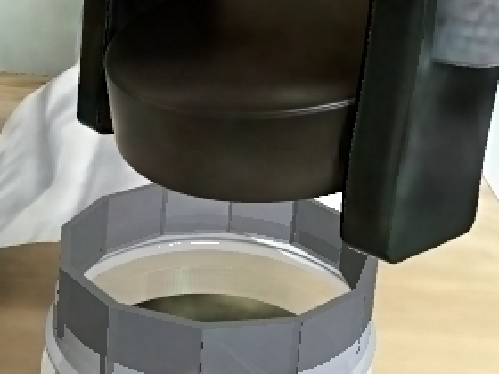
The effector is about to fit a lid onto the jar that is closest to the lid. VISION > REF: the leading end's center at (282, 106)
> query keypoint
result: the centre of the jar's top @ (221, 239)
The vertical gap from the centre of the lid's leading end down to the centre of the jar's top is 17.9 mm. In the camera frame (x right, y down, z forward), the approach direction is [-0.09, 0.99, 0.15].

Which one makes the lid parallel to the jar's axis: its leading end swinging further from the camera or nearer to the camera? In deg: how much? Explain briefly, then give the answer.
If it were straight, the lid would be seen about 74° from end-on
It's seen about 62° from end-on
Its back end leans 74 - 62 = 12° nearer to the camera, so its leading end points further from the camera
=> nearer, 12 deg

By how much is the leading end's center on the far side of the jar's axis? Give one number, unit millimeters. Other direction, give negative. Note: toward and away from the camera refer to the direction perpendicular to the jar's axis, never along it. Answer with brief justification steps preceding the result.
Leading end at (282, 106), jar at (221, 239)
Gap along the axis ≈ 17.9 mm
Pushed straight on, it lands at (272, 216)
Its miss has a component of 26.9 px further from the camera
Scale that way ≈ 2.9 px/mm
Offset = 26.9 / 2.9 = 9.3 mm
=> 9.3

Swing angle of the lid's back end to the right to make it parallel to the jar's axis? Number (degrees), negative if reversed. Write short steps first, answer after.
Leading end at (282, 106)
10 mm back along its center line: (276, 47)
If it were straight, that would be at (288, 43)
The difference has a component of 11.1 px to the left
At about 6.6 px/mm, that's 11.1 / 6.6 = 1.7 mm
Its back end leans asin(1.7 / 10) = 10° that way, so its leading end points to the right
=> 10

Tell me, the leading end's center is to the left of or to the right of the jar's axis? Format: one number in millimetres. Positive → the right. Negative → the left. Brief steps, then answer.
Leading end at (282, 106), jar at (221, 239)
Gap along the axis ≈ 17.9 mm
Pushed straight on, it lands at (272, 216)
Its miss has a component of 49.0 px to the right
Scale that way ≈ 6.59 px/mm
Offset = 49.0 / 6.59 = 7.4 mm
=> 7.4
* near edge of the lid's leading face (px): (286, 206)
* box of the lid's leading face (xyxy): [114, 39, 450, 206]
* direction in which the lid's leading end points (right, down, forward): [0.07, 0.94, 0.34]
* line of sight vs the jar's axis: 64 deg
